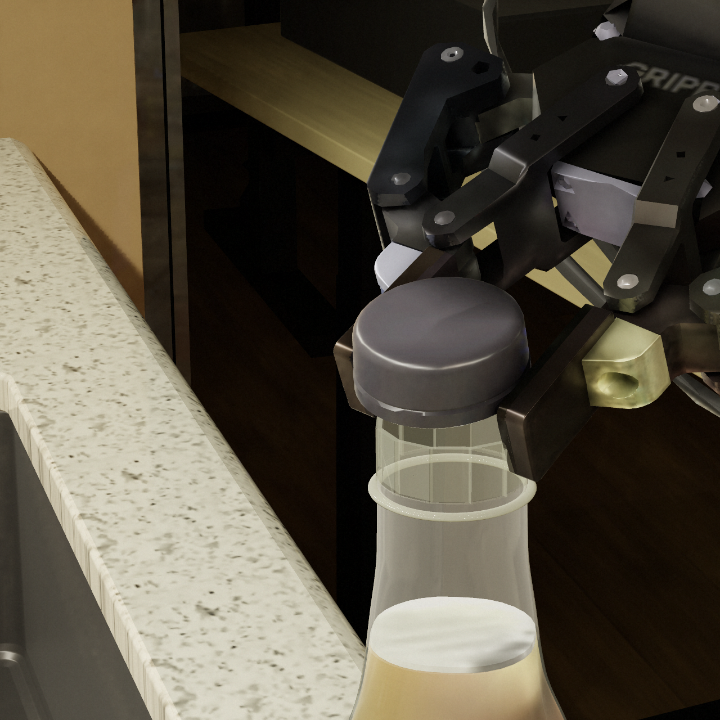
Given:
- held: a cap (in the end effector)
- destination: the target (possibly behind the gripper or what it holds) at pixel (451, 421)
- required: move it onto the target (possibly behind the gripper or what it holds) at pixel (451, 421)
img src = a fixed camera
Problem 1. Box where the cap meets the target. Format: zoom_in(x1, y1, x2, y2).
zoom_in(280, 270, 560, 550)
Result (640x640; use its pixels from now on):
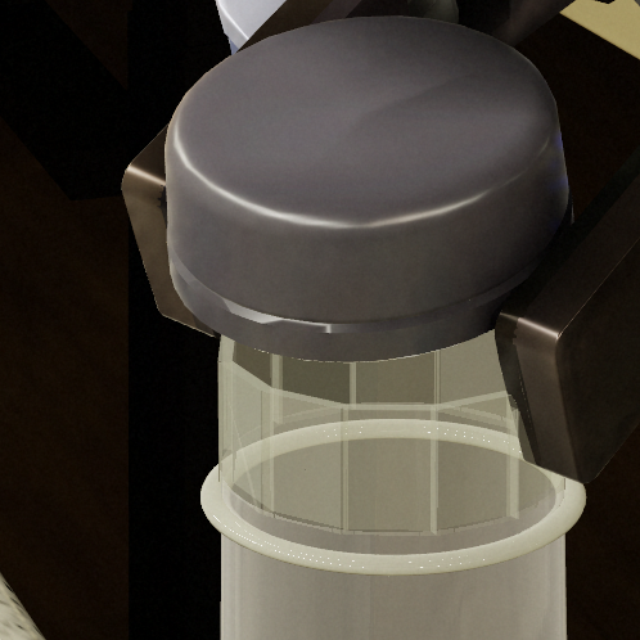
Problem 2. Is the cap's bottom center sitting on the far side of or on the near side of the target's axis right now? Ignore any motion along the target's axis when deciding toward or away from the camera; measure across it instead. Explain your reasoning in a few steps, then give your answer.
Bottom at [373, 247], target at [391, 346]
Gap along the axis ≈ 10.0 mm
Pushed straight on, it lands at [373, 342]
Its miss has a component of 4.4 px to the far side
Scale that way ≈ 3.57 px/mm
Offset = 4.4 / 3.57 = 1.2 mm
Answer: far side
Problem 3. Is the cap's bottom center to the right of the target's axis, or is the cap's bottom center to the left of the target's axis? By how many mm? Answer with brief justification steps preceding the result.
Bottom at [373, 247], target at [391, 346]
Gap along the axis ≈ 10.0 mm
Pushed straight on, it lands at [373, 342]
Its miss has a component of 18.1 px left
Scale that way ≈ 10.13 px/mm
Offset = 18.1 / 10.13 = 1.8 mm
Answer: left, 1.8 mm
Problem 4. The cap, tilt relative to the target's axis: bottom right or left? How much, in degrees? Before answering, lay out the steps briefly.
Bottom at [373, 247]
10 mm back along its center line: [365, 162]
If it were straight, that would be at [373, 151]
The difference has a component of 7.5 px left
At about 10.25 px/mm, that's 7.5 / 10.25 = 0.7 mm
Its rear end leans asin(0.7 / 10) = 4° that way, so its bottom points right
Answer: right, 4°
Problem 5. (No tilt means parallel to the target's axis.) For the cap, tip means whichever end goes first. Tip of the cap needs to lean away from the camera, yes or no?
No
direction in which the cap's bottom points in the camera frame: [0.09, 0.84, 0.54]
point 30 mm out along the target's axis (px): [391, 57]
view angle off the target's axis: 69°
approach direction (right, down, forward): [0.01, 0.94, 0.33]
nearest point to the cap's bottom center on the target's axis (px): [391, 251]
